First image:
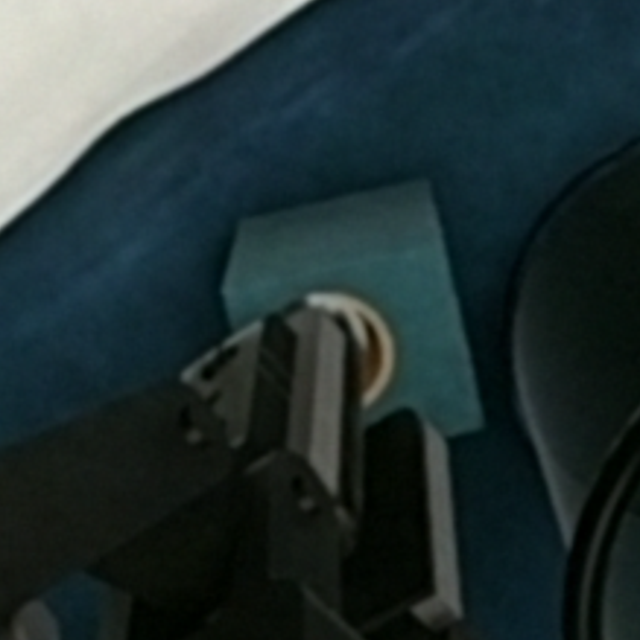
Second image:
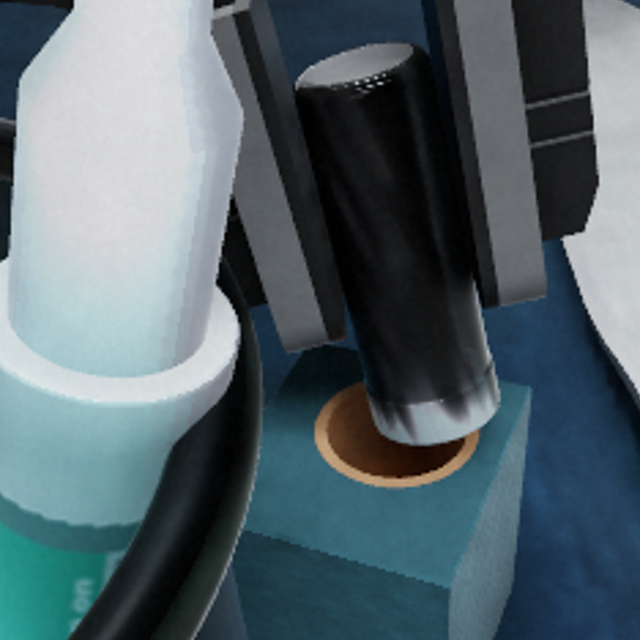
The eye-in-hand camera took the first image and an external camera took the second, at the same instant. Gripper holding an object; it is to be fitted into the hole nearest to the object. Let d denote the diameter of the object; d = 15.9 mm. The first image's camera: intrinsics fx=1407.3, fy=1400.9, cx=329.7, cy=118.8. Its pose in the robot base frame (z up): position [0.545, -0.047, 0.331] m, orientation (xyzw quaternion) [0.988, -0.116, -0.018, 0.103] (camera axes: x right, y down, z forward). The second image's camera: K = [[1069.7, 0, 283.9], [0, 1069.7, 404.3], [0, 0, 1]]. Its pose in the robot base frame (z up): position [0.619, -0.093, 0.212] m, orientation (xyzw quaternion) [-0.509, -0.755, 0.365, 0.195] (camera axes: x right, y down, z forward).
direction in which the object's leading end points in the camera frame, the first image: [0.03, -0.44, 0.90]
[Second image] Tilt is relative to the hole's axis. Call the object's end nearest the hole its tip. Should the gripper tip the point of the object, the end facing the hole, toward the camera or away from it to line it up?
Away from it
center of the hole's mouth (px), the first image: (326, 356)
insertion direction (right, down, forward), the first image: [0.01, -0.21, 0.98]
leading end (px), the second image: (436, 408)
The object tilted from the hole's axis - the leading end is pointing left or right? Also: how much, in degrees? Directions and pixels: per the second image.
11° right
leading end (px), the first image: (316, 337)
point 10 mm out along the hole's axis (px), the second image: (395, 369)
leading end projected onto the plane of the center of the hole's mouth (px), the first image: (316, 326)
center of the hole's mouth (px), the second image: (396, 428)
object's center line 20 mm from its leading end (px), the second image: (404, 268)
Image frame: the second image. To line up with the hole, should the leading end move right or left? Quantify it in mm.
5.1 mm left
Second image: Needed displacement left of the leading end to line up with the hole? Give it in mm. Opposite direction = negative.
+5.1
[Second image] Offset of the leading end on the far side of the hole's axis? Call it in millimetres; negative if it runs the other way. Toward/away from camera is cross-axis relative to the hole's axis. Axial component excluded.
-1.3
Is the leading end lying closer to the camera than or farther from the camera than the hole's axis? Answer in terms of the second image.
closer
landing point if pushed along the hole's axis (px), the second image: (435, 435)
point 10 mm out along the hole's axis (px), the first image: (325, 380)
